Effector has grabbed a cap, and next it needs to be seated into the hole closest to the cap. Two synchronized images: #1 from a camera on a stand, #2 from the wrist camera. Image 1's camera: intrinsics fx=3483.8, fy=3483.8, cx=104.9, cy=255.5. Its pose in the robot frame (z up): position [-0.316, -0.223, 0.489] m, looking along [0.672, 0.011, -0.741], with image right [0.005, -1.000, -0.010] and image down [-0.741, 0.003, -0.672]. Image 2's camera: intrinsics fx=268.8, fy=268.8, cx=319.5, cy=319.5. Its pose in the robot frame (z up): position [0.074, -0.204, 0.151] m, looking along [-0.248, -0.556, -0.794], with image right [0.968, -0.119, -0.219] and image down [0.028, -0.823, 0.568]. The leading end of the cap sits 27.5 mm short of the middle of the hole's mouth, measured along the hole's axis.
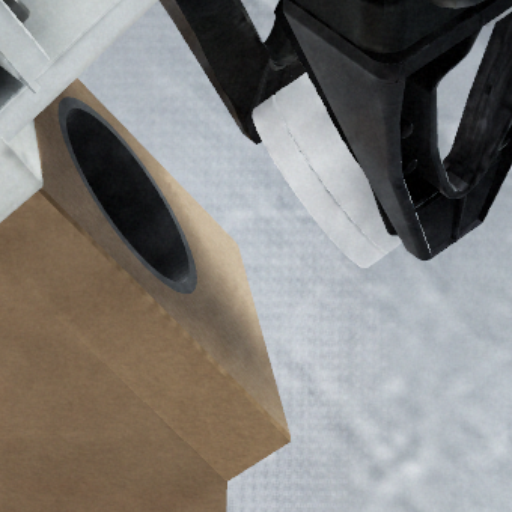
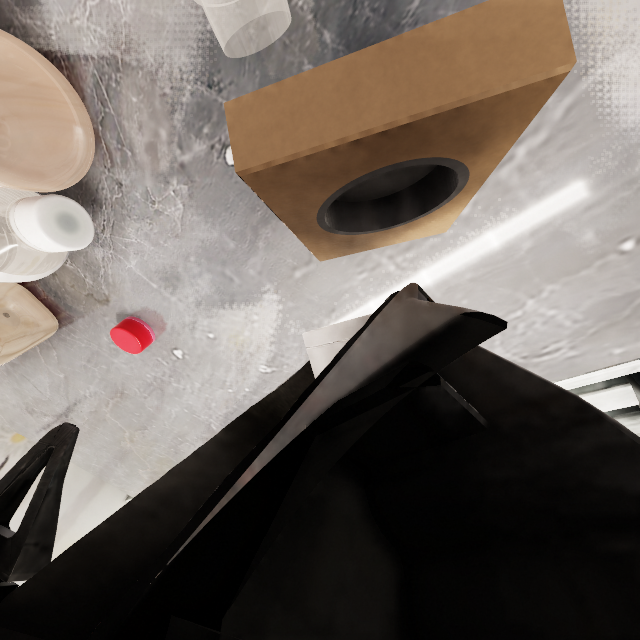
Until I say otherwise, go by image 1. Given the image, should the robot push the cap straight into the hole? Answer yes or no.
No. Swing the cap's tail end 2° down in the image and 5° toward the camera, pivoting on its leading end. Shift the cap 15.3 mm up in the image and 7.5 mm away from the camera. Then push it straight in.
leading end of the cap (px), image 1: (309, 189)
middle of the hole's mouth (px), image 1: (128, 194)
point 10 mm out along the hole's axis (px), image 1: (177, 162)
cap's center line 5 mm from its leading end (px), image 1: (334, 171)
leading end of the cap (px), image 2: (352, 319)
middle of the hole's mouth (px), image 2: (387, 205)
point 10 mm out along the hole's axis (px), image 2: (395, 242)
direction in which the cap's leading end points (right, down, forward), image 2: [-0.26, -0.96, 0.05]
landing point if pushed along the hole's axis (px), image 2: (335, 230)
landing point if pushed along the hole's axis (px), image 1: (170, 280)
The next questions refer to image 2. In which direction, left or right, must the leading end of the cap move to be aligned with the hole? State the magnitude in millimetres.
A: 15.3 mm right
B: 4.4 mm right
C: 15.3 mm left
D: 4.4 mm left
A
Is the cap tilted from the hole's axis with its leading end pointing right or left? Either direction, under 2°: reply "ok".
left
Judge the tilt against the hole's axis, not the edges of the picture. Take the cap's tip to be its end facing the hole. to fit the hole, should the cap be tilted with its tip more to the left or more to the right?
right
